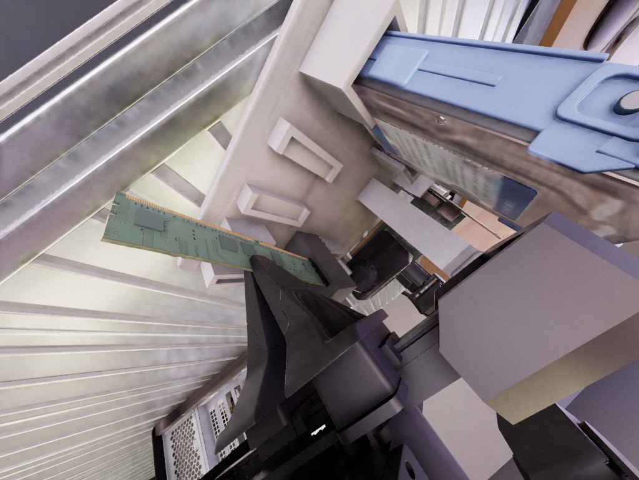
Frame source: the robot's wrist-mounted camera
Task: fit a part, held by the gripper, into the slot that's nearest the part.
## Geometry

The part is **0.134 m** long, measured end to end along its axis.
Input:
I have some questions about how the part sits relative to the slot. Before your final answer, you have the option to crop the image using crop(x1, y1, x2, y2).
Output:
crop(180, 160, 370, 350)
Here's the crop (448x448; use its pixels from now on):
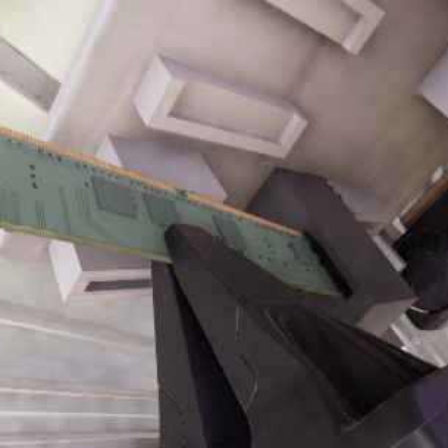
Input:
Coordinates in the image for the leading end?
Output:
(321, 263)
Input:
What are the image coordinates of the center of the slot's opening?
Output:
(325, 263)
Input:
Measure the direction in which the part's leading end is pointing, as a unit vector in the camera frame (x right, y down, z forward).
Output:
[0.57, 0.29, 0.77]
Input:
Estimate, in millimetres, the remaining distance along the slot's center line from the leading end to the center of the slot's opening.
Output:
2.2 mm
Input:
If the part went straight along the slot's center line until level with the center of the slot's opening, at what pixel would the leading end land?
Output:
(325, 263)
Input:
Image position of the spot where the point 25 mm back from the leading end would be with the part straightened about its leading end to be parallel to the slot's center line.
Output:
(275, 264)
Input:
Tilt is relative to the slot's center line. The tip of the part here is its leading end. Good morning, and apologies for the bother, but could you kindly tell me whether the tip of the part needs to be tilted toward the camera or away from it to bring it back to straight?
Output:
Toward
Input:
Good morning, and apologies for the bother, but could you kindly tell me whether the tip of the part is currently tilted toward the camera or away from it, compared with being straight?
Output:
Away
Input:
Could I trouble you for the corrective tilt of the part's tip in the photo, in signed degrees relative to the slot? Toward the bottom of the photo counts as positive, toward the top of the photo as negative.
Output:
-10°
